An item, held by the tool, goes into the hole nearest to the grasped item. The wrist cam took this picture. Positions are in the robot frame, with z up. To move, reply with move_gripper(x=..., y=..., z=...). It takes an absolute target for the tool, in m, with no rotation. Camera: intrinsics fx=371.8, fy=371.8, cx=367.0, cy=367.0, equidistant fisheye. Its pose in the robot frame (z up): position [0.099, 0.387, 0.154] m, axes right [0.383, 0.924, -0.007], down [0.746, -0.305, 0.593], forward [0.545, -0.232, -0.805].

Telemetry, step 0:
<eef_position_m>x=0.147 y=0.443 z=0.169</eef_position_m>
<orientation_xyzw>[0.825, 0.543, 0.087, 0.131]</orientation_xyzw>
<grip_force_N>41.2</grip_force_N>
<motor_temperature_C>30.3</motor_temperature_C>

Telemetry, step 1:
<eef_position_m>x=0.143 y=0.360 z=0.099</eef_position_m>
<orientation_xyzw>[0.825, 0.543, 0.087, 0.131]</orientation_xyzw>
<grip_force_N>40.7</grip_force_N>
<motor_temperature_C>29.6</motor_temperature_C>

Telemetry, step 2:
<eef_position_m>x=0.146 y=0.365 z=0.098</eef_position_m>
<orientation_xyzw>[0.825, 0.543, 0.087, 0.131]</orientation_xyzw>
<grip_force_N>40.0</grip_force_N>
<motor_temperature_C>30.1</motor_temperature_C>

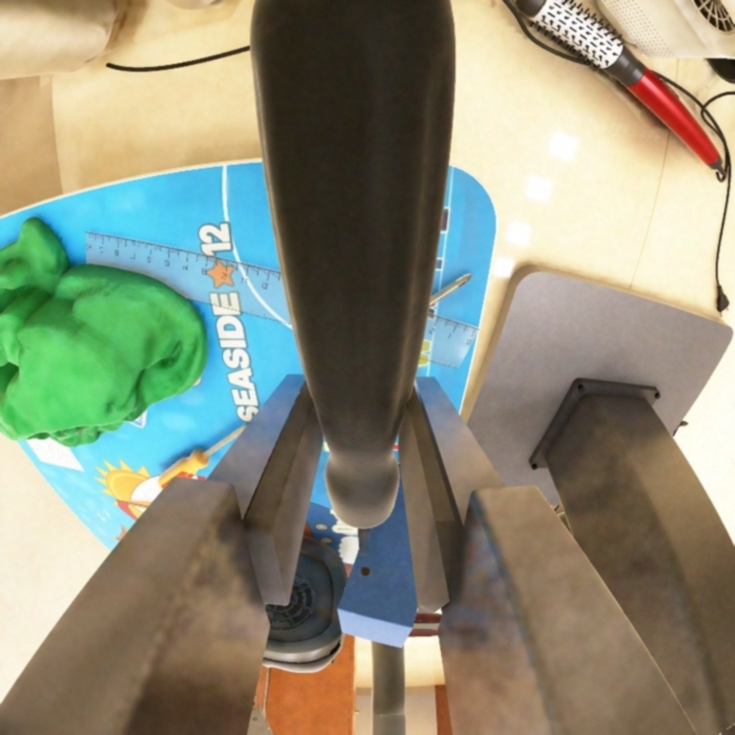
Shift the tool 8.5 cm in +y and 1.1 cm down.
move_gripper(x=0.146, y=0.450, z=0.087)

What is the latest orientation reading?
[0.825, 0.543, 0.087, 0.131]
